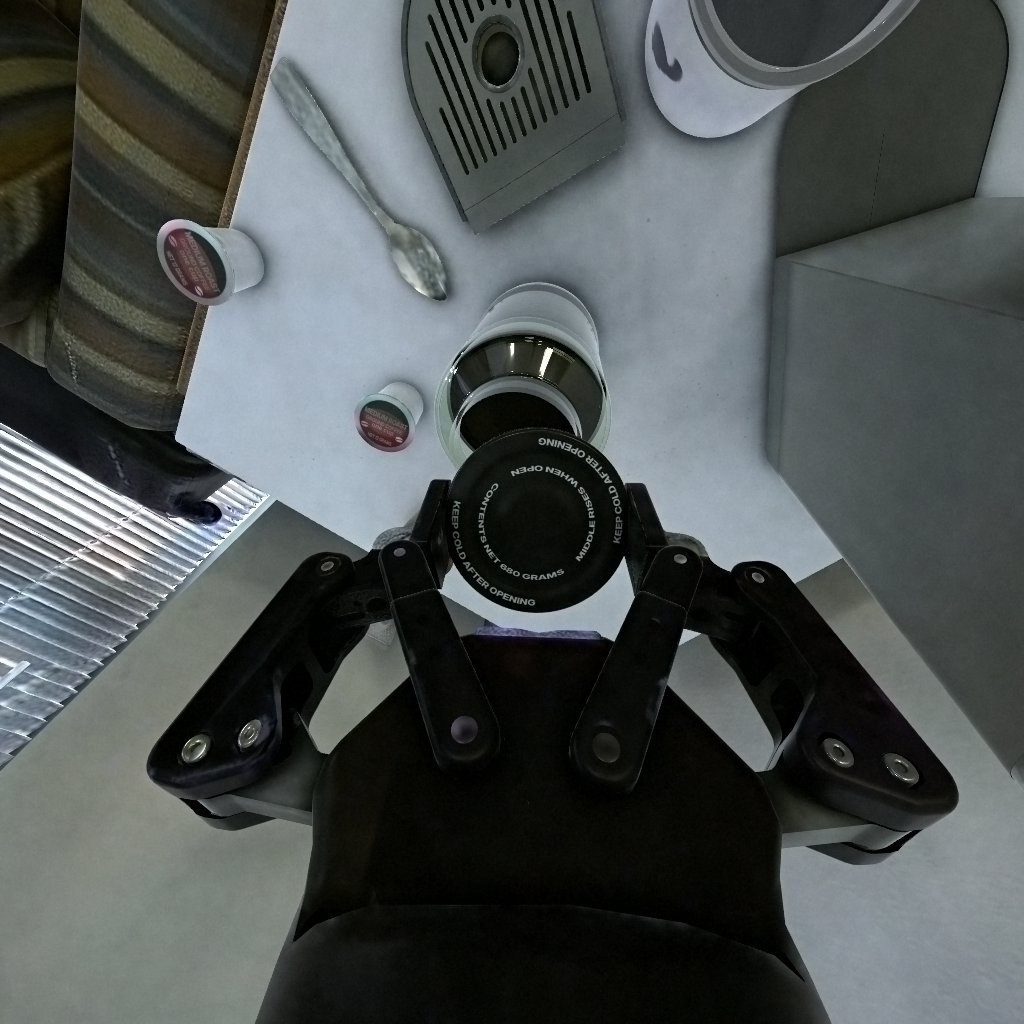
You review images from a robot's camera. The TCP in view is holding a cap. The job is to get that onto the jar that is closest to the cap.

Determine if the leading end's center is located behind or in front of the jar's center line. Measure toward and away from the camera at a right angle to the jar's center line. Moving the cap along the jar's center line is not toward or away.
behind
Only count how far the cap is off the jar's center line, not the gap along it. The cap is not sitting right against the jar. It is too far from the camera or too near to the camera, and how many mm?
Too far from the camera, by 3.5 mm.
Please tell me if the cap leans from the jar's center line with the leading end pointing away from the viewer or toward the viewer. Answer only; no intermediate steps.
away
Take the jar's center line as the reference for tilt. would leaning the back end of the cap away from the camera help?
yes
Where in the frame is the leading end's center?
(535, 519)
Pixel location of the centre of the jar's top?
(514, 452)
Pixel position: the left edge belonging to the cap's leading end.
(446, 505)
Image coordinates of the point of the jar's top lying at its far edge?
(507, 507)
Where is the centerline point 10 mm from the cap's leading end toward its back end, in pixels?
(536, 524)
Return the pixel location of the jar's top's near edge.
(523, 386)
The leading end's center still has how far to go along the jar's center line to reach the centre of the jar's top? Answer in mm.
42.2 mm
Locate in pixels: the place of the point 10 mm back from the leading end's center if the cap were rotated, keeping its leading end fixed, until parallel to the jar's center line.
(534, 536)
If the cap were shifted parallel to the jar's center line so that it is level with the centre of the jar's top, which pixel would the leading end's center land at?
(541, 463)
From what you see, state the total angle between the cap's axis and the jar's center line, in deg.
27
